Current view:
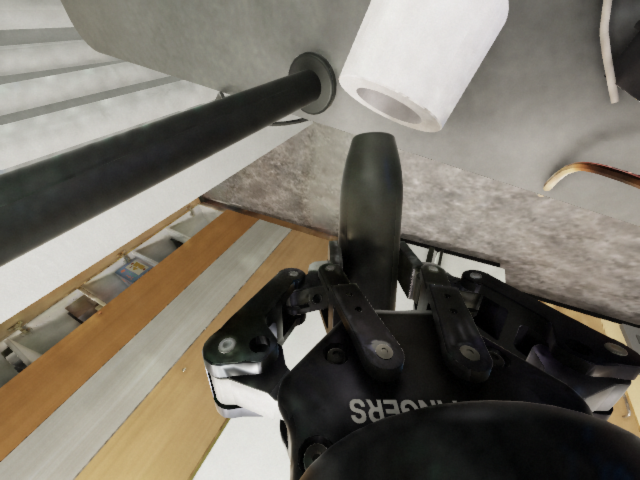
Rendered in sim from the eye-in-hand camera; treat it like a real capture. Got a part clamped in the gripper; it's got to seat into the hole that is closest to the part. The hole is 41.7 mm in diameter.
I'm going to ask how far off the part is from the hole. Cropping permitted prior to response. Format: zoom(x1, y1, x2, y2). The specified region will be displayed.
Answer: zoom(180, 20, 480, 320)
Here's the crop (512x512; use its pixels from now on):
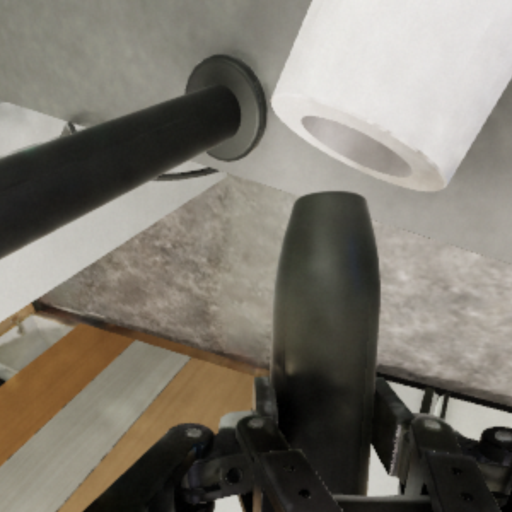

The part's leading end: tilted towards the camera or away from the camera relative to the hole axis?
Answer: away

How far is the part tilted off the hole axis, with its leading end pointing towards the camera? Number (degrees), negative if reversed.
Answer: -9.0

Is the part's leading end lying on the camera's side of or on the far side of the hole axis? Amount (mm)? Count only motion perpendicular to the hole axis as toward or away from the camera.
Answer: Unclear from this view: probably between 6.0 mm to the camera's side and 5.0 mm to the far side. I'd look again from closer, or from another side.

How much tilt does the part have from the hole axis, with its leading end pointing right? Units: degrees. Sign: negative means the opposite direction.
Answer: -25.7

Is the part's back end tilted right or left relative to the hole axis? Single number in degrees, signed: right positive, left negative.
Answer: 25.7
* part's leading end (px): (330, 198)
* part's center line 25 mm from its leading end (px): (326, 271)
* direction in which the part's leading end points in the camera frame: [0.01, -0.98, -0.17]
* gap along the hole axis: 17.3 mm
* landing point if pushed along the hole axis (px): (355, 148)
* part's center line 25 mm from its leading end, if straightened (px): (296, 264)
